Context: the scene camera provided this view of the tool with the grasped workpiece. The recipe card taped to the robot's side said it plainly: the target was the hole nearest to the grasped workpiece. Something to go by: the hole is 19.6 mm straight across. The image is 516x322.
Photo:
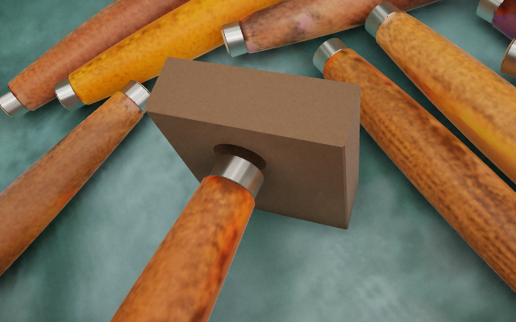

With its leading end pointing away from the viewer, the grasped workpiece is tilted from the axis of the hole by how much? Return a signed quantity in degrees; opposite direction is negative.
4
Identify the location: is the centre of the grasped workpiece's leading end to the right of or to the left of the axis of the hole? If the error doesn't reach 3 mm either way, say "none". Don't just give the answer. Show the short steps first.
Leading end at (243, 165), hole at (239, 157)
Gap along the axis ≈ 2.8 mm
Pushed straight in, it lands at (245, 158)
Its miss has a component of 5.7 px to the right
Scale that way ≈ 2.84 px/mm
Offset = 5.7 / 2.84 = 2.0 mm
Answer: none
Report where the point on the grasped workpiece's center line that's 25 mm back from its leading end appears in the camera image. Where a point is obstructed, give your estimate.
(210, 227)
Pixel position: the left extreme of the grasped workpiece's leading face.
(220, 154)
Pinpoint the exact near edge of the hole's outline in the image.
(243, 147)
